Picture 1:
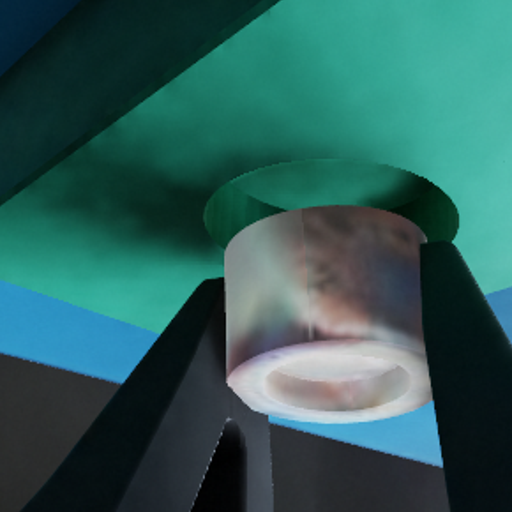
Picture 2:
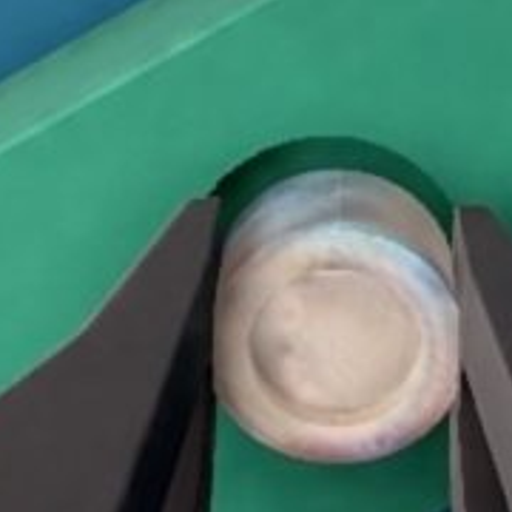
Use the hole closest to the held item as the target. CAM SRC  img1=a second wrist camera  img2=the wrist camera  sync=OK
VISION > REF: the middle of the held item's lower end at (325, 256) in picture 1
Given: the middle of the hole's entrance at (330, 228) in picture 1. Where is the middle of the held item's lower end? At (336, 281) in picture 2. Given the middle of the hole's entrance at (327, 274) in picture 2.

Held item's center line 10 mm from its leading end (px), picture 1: (331, 342)
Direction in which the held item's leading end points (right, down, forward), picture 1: [-0.03, -0.89, 0.46]
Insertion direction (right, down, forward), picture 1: [0.04, -0.90, 0.44]
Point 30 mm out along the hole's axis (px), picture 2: (359, 437)
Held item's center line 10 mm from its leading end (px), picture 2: (337, 331)
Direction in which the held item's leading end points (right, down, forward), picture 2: [-0.03, -0.21, 0.98]
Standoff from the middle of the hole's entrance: 3 mm
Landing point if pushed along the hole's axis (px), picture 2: (333, 267)
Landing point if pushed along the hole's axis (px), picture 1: (326, 231)
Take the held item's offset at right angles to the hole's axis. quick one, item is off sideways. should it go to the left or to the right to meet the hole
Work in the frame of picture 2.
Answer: to the left
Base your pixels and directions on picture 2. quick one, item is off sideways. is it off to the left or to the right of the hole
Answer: to the right
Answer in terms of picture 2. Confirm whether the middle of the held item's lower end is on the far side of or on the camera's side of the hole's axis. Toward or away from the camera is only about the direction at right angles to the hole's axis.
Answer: Camera's side
